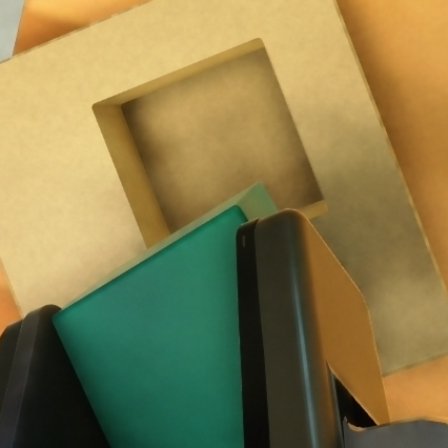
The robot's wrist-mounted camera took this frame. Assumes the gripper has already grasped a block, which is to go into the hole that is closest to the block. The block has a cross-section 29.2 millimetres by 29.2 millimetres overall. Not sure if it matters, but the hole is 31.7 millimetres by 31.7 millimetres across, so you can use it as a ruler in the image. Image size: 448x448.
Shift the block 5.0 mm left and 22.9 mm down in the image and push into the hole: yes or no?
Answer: No. That move goes the wrong way. Roll the block 11° clockwise, as seen from its back end. Shift the block 5.0 mm left and 22.9 mm up in the image. Then slide it straight in.
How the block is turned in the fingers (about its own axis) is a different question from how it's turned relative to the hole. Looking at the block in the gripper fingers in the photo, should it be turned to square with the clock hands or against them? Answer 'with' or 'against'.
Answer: with
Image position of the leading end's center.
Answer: (231, 304)
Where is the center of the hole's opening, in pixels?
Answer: (208, 157)
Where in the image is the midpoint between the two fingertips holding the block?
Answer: (190, 314)
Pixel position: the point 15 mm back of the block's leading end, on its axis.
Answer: (216, 334)
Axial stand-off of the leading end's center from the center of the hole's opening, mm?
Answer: Can't tell exactly when looking along the axis: about 3 to 16 mm. A look from the side would settle it.
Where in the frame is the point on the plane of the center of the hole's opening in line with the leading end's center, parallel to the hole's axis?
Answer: (237, 290)
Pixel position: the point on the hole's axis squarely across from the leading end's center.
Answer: (199, 162)
